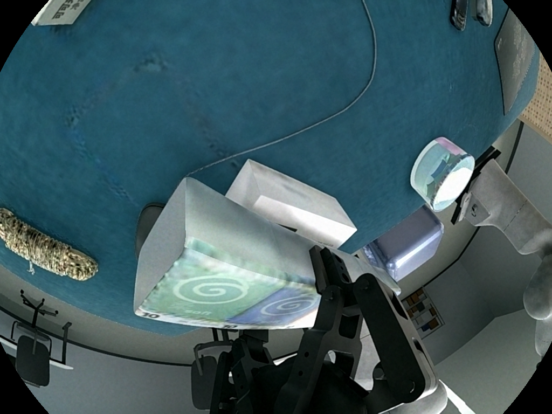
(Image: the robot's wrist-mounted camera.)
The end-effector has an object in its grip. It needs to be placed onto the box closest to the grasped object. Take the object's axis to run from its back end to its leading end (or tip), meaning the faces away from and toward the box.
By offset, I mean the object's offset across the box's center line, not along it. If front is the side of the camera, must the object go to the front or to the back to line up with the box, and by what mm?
To the front, 12.9 mm.
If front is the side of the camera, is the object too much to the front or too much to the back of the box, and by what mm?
Too much to the back, 12.9 mm.
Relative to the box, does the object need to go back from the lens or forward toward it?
Forward toward the lens, 12.9 mm.
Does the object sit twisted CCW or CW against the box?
It sits twisted 9° CW.
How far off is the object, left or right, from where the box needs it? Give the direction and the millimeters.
4.4 mm left
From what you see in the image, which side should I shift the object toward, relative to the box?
The right
